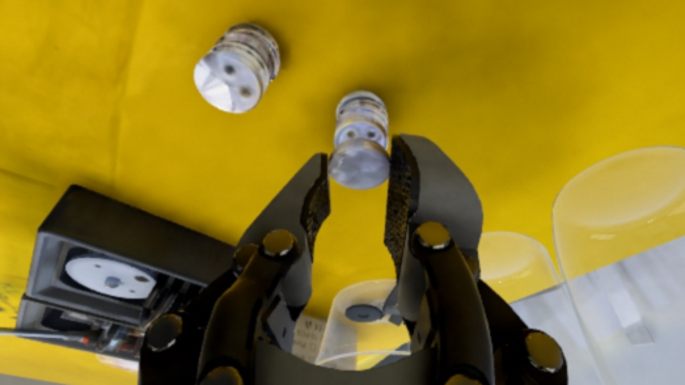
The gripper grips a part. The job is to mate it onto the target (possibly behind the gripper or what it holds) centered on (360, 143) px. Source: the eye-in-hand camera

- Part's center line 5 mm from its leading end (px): (359, 167)

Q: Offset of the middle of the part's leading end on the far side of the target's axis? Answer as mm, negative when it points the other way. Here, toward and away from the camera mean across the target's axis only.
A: -6

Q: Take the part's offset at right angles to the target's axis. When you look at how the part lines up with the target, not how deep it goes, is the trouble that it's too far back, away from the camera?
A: No
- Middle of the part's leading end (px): (360, 158)
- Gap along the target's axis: 17 mm

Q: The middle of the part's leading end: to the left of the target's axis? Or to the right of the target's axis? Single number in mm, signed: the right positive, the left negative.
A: 0
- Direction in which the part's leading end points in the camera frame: [0.05, -0.69, 0.72]

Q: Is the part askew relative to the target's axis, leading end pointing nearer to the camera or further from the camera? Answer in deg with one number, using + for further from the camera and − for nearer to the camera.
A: -2
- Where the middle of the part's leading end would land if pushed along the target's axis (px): (360, 133)
